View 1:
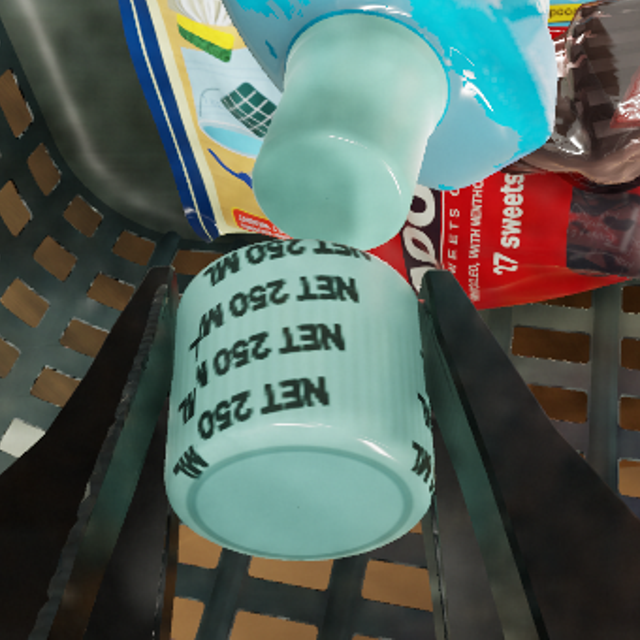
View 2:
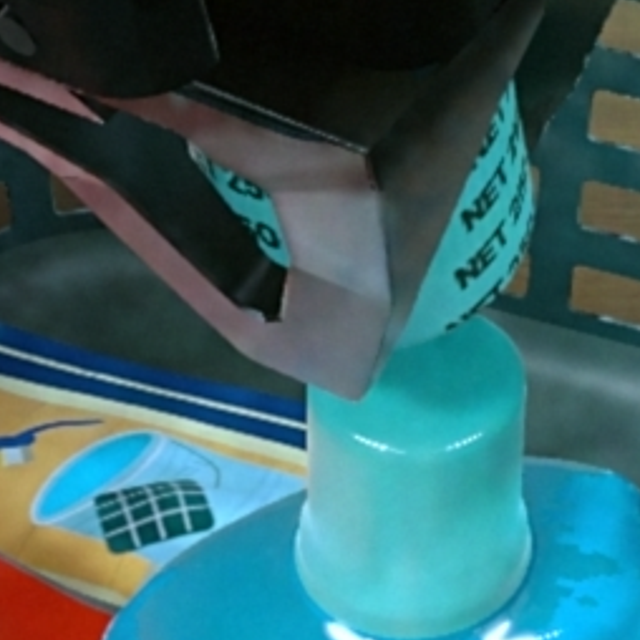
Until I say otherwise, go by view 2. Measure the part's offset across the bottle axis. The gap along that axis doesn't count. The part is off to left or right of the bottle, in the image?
Left
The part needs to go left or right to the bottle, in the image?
Right
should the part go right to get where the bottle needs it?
yes
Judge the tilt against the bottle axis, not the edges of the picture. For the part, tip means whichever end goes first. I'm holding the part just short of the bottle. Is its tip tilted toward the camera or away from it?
Away from the camera.
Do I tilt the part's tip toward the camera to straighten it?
Yes.
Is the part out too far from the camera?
Yes
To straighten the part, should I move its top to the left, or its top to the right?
Top to the right
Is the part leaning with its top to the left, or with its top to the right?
Top to the left
